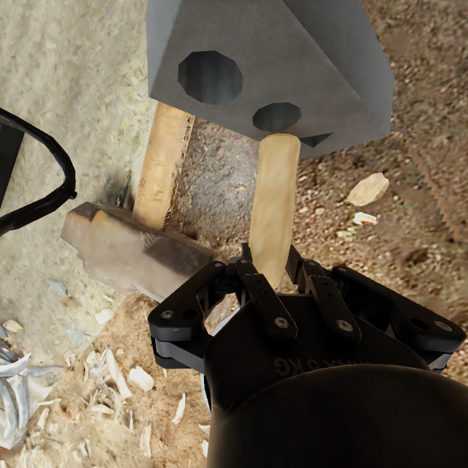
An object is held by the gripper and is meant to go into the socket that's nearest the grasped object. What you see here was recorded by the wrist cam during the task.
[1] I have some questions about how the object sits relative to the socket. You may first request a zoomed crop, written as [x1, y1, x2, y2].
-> [208, 0, 468, 260]
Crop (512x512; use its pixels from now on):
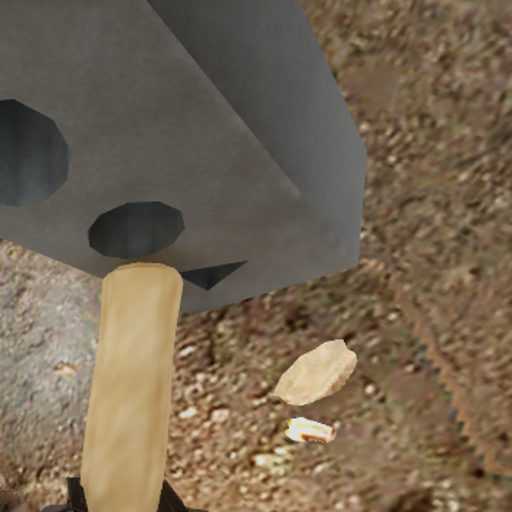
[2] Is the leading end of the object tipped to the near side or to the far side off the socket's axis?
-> Near side
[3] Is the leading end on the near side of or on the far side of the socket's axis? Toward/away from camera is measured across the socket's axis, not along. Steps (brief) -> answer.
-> Leading end at (142, 275), socket at (134, 233)
Gap along the axis ≈ 7.6 mm
Pushed straight in, it lands at (143, 256)
Its miss has a component of 24.0 px to the far side
Scale that way ≈ 1.41 px/mm
Offset = 24.0 / 1.41 = 17.0 mm
Final answer: Far side
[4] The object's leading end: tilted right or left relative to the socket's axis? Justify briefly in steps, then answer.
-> Leading end at (142, 275)
50 mm back along its center line: (129, 397)
If it were straight, that would be at (139, 397)
The difference has a component of 9.6 px left
At about 2.36 px/mm, that's 9.6 / 2.36 = 4.1 mm
Its rear end leans asin(4.1 / 50) = 5° that way, so its leading end points right
Final answer: Right
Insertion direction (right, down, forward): [0.01, -1.00, -0.08]
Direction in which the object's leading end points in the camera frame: [0.07, -0.98, -0.18]
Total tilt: 7 degrees
